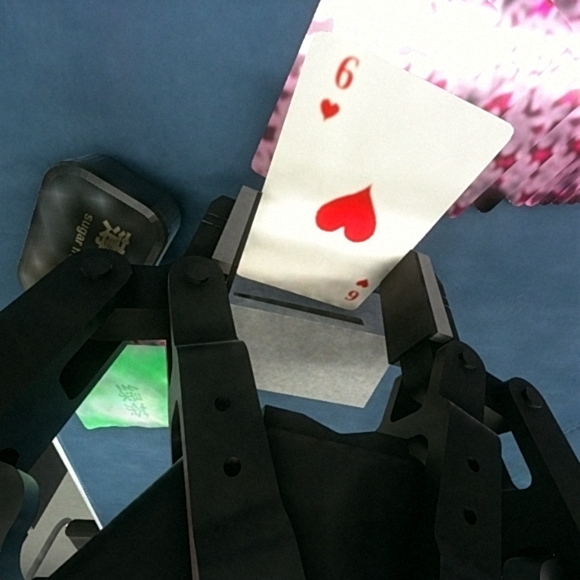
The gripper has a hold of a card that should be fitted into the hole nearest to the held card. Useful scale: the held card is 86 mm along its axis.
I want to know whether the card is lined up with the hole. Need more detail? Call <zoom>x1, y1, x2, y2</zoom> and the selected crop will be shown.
<zoom>140, 30, 500, 390</zoom>
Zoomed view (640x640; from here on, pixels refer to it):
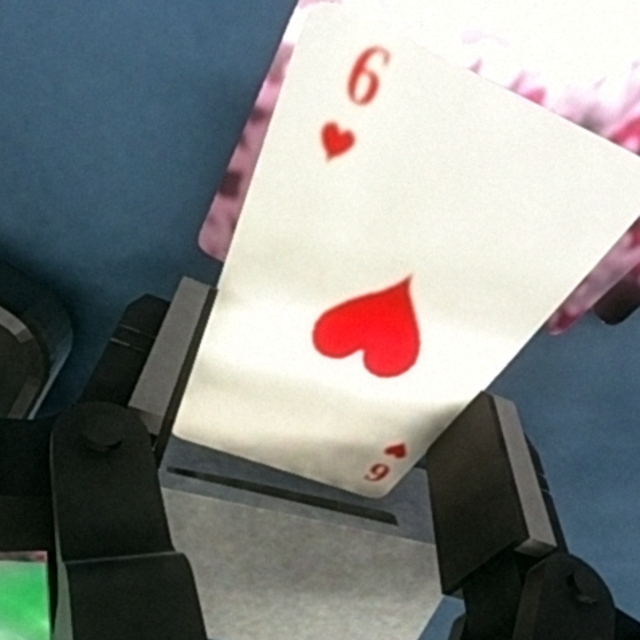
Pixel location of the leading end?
(278,468)
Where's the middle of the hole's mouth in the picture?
(284,493)
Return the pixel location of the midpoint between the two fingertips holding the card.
(333,383)
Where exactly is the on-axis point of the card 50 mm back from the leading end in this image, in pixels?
(375,307)
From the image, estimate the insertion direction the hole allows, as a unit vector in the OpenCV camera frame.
[-0.24, 0.81, 0.53]
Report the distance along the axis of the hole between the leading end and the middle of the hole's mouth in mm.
6.5 mm
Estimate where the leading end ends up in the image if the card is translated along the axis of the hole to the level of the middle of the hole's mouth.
(272,489)
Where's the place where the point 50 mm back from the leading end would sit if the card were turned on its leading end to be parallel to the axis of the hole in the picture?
(342,267)
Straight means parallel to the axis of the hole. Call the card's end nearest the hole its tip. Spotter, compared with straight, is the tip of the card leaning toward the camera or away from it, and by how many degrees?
Away from the camera, 15°
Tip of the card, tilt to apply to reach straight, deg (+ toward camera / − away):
15°
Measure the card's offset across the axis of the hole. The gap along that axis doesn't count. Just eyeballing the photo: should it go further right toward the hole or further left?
It should go further right.
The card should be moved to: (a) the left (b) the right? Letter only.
b
